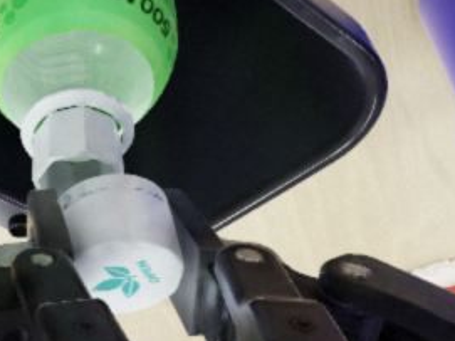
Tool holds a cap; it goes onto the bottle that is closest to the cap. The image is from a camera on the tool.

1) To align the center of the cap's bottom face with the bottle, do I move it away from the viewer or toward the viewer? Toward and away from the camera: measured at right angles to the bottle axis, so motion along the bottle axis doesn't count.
toward
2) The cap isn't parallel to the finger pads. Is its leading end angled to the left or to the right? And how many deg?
0°
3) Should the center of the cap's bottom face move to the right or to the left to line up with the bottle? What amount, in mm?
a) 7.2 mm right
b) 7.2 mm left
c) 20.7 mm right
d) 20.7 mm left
b
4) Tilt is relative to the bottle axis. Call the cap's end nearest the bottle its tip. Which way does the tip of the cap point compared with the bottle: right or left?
Left
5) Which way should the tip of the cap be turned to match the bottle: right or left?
Right
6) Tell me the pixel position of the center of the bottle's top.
(78, 183)
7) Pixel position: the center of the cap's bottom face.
(108, 213)
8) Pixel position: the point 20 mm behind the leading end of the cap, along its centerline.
(121, 278)
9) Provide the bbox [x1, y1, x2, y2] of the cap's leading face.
[50, 172, 167, 249]
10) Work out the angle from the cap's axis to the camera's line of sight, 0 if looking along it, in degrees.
50°
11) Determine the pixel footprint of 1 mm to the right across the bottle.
3.8
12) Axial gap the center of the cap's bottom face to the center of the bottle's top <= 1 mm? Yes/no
no
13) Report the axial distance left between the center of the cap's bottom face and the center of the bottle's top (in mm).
9.1 mm
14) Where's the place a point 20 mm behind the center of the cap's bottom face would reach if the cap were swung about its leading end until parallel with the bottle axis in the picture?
(113, 279)
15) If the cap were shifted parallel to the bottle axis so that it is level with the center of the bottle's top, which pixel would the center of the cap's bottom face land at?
(106, 186)
